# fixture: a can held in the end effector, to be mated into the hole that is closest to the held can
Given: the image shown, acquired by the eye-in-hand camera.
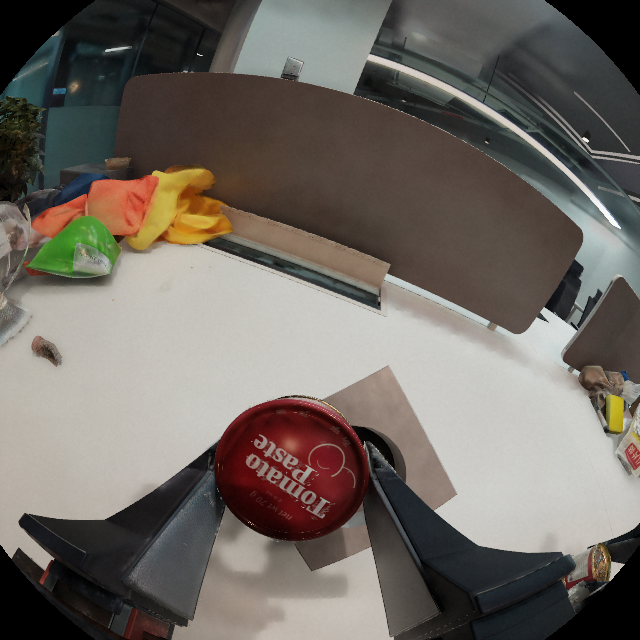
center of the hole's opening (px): (354, 478)
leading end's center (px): (298, 452)
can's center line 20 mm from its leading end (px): (294, 463)
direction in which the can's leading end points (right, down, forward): [0.00, 0.27, 0.96]
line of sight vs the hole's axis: 13.5°
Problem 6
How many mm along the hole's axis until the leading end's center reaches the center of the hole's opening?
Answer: Hard to tell from nearly end-on: about 8 to 24 mm. A look from the side would settle it.
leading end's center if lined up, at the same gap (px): (357, 484)
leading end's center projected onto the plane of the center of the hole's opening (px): (300, 449)
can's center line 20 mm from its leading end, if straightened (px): (294, 457)
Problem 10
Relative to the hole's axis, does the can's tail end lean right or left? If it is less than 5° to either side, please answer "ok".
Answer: ok
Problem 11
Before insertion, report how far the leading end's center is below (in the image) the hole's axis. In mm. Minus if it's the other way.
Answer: -15.7
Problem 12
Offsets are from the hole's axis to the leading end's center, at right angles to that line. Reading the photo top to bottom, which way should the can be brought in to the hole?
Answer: Toward the bottom
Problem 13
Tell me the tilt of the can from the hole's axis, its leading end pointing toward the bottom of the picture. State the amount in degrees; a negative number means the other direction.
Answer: -6.2
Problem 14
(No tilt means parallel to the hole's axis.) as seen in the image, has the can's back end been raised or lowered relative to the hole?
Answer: it's been lowered.
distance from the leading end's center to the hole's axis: 31.4 mm
